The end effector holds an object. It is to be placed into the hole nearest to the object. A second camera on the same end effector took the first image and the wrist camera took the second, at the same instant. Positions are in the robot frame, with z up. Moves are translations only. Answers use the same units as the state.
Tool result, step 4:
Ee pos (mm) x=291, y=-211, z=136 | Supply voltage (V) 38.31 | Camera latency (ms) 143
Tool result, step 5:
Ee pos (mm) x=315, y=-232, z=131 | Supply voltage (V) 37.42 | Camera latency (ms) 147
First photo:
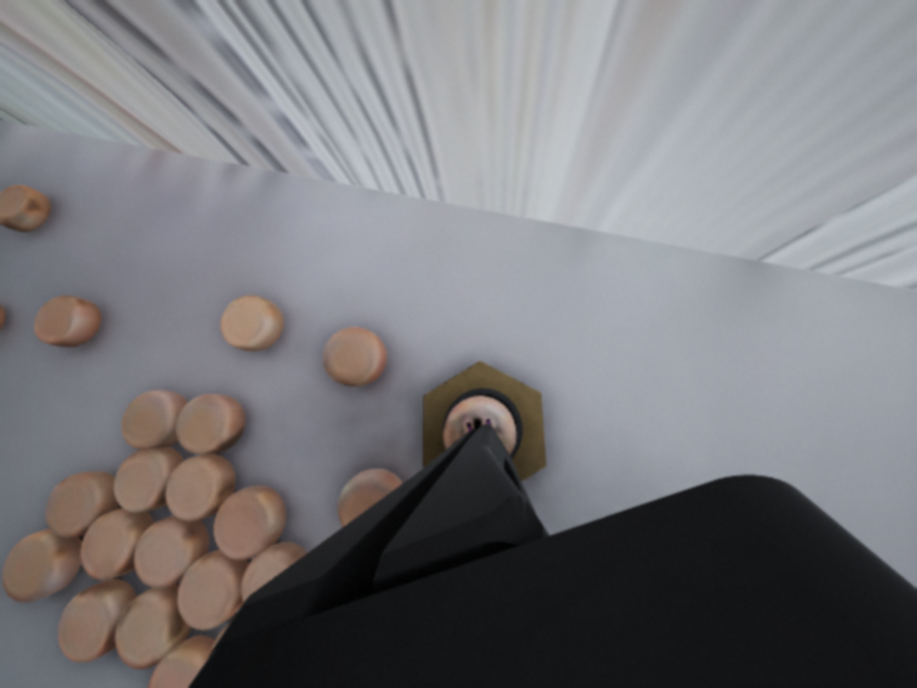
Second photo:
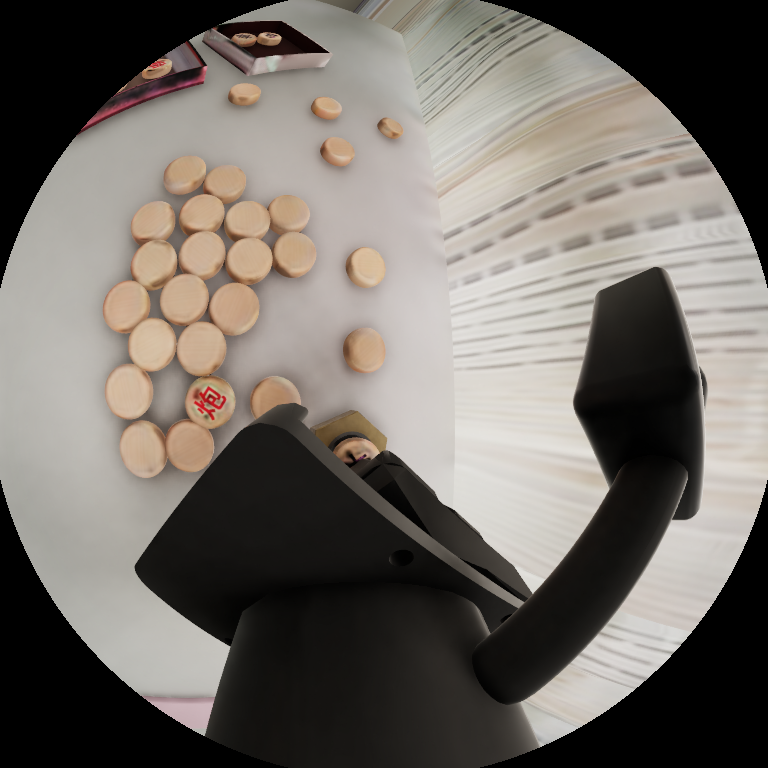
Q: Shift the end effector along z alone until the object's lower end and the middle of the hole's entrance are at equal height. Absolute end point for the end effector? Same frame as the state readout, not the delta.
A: x=315, y=-232, z=127

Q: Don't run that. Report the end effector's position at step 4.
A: x=291, y=-211, z=136
